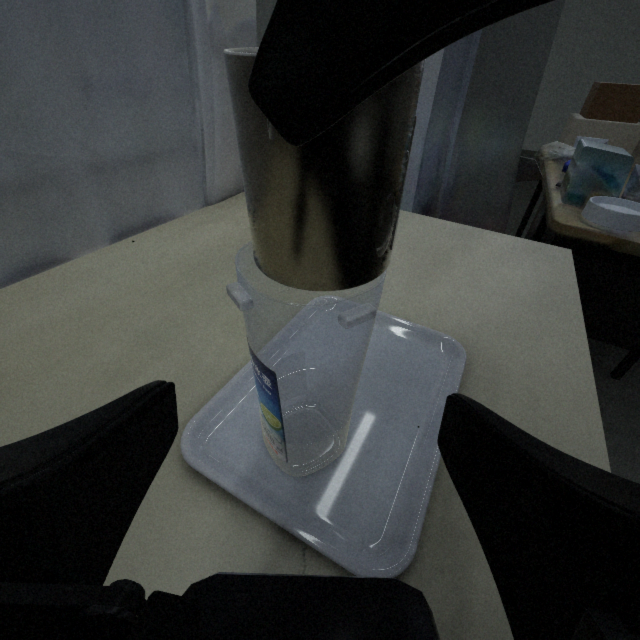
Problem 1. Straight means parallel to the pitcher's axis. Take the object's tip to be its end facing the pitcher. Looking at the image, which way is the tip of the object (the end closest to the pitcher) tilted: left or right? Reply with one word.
right
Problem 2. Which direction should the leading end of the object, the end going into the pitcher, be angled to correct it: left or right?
left
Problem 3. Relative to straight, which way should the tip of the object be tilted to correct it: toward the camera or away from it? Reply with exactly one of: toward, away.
toward
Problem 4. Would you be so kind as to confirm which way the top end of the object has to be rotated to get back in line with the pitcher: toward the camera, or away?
Away
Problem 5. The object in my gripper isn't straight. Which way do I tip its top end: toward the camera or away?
Away from the camera.
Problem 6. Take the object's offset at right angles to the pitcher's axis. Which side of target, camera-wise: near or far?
Near.
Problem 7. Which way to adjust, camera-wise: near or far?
Far.
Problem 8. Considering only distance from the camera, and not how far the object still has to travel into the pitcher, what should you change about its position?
Move it farther from the camera
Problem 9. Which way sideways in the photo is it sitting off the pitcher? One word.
right
